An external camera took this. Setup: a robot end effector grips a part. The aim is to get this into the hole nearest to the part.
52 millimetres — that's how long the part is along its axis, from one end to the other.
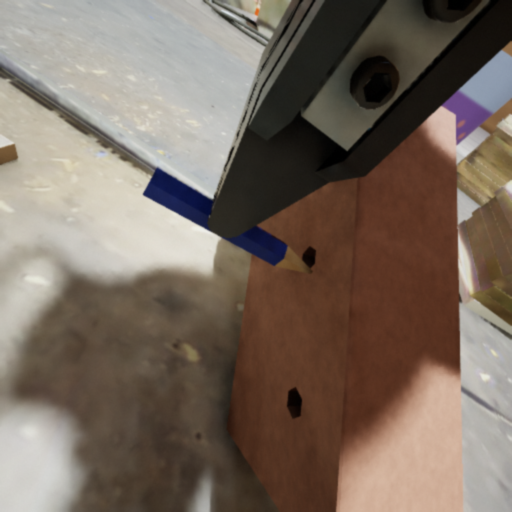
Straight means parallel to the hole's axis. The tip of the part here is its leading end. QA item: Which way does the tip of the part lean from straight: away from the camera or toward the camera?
The tip leans 6° away from the camera.

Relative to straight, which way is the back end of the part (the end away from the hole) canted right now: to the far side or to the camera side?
Camera side

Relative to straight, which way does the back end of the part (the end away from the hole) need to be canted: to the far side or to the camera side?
Far side

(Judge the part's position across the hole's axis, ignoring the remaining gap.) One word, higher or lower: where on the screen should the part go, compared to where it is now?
higher

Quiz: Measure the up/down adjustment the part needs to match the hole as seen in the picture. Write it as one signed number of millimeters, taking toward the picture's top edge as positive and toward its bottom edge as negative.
+4.1 mm

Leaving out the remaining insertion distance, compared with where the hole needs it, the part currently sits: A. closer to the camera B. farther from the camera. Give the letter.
A

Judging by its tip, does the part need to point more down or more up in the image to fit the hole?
up

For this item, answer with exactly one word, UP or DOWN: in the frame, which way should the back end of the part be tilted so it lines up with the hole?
DOWN

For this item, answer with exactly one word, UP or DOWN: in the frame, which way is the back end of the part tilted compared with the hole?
UP
